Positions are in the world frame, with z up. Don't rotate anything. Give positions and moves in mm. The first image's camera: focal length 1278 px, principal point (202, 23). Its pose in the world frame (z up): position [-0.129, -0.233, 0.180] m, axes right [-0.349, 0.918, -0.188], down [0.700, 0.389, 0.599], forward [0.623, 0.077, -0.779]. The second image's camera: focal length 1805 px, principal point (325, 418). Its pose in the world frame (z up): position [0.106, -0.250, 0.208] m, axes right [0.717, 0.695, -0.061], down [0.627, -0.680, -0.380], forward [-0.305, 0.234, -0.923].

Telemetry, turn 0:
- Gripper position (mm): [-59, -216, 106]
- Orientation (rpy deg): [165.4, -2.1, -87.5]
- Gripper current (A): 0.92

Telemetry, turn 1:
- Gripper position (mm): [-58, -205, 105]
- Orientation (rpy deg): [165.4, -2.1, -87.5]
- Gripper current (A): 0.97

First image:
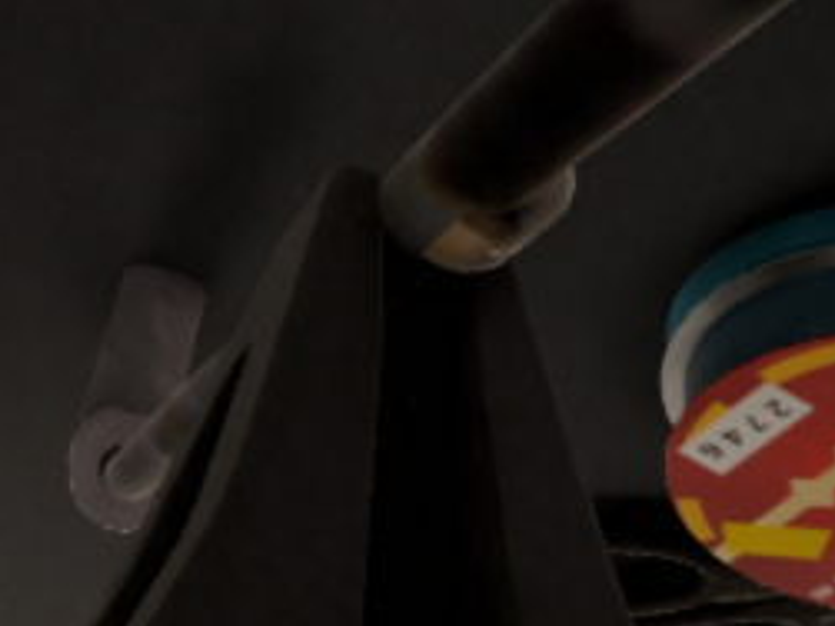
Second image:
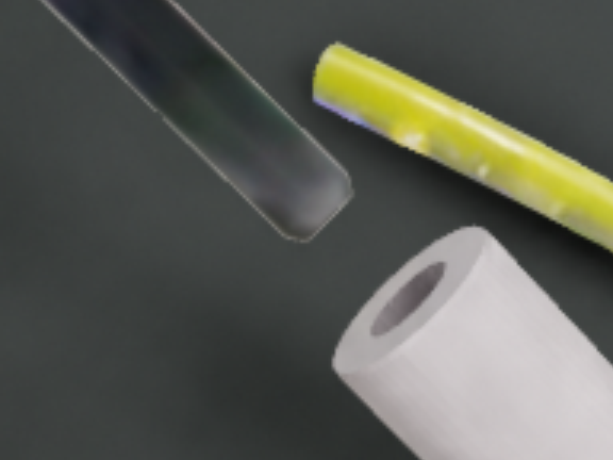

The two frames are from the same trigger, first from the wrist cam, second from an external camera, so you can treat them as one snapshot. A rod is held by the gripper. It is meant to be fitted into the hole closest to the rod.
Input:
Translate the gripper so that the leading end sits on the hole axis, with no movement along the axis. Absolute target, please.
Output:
[-58, -205, 105]
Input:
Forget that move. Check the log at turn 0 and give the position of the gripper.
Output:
[-59, -216, 106]
